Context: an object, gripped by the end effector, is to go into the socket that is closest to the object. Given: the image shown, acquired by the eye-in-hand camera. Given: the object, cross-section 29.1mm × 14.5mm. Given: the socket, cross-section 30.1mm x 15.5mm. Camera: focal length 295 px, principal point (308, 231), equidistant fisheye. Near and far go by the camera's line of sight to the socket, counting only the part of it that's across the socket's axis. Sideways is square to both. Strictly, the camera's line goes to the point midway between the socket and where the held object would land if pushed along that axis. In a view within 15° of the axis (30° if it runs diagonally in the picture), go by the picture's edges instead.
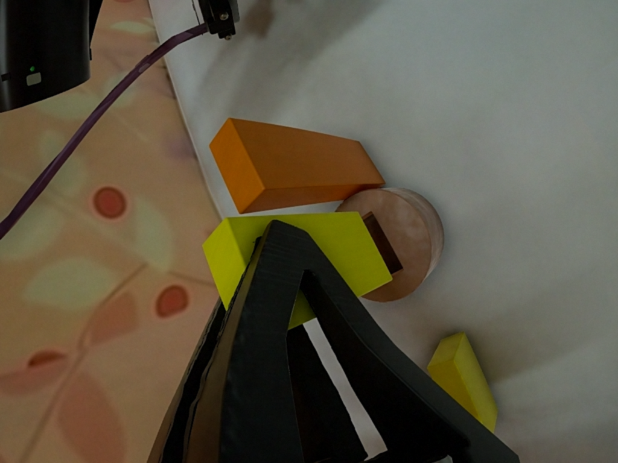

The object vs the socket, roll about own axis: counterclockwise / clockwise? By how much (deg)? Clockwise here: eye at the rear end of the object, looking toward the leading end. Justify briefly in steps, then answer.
Across its leading end, its midline runs from (344, 220) to (378, 287)
Matched to the socket, that would run from (345, 220) to (377, 287)
So it's rolled about 1° counterclockwise
Answer: 1 degree counterclockwise
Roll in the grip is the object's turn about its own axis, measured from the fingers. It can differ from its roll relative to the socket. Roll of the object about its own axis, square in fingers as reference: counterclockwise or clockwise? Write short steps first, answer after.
Across its leading end, its midline runs from (344, 220) to (378, 287)
Square in the fingers, that would run from (342, 222) to (381, 285)
So it's rolled about 6° clockwise
Answer: Clockwise
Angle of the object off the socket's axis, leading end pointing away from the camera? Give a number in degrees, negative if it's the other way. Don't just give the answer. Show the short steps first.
If it were straight, the object would be seen about 30° from end-on
It's seen about 31° from end-on
Its rear end leans 31 - 30 = 1° away from the camera, so its leading end points towards the camera
Answer: -1
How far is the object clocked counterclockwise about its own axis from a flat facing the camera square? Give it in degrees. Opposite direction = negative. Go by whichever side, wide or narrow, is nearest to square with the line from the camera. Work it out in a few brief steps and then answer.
Across its leading end, its midline runs from (344, 220) to (378, 287)
Square to the camera, that would run from (351, 216) to (371, 289)
So it's rolled about 14° counterclockwise
Answer: 14
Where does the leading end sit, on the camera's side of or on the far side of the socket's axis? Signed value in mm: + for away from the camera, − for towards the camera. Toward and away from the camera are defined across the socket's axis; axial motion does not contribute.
-4.7
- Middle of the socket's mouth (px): (374, 247)
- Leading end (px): (361, 253)
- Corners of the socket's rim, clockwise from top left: (346, 227), (371, 210), (404, 270), (376, 283)
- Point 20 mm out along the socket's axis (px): (353, 258)
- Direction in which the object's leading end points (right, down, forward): [0.64, -0.07, 0.76]
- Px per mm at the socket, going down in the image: 2.2
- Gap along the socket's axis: 20.6 mm
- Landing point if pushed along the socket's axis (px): (382, 243)
